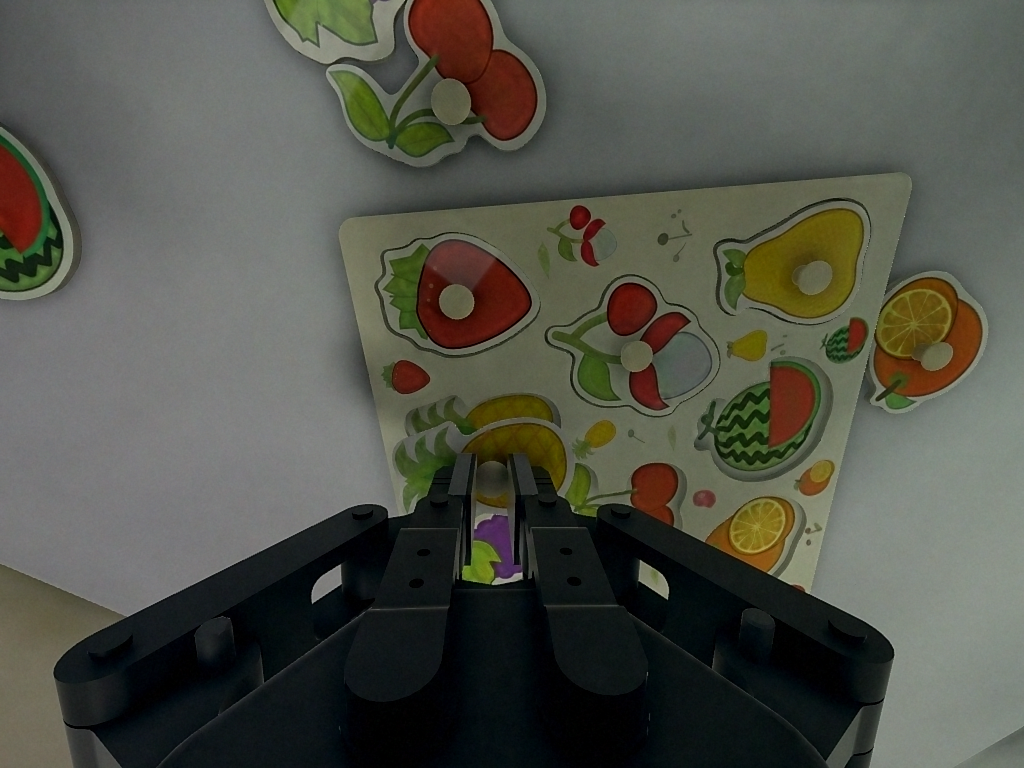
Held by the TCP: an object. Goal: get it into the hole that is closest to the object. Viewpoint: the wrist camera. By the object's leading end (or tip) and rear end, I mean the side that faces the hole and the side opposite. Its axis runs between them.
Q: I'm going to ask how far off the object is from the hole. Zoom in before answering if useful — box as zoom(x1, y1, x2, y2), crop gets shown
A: zoom(310, 330, 620, 640)
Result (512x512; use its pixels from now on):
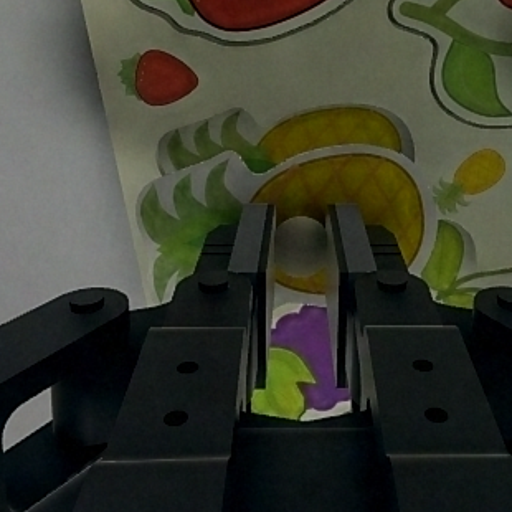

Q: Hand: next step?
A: Swing the object's rear end 23 degrees away from the camera, pivoting on its leading end. Move the object 2 mm away from the camera. Then push it straight in.

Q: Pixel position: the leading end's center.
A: [290, 226]

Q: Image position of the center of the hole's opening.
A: [290, 173]

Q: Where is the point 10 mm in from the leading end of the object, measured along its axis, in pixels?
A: [289, 233]

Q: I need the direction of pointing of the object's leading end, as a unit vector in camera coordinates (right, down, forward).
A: [-0.06, 0.03, 1.00]

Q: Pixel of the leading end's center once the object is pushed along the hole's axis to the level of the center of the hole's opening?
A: [288, 167]

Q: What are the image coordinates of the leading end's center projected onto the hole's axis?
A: [291, 233]

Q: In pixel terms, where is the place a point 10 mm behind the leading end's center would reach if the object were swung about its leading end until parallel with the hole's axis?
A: [290, 251]
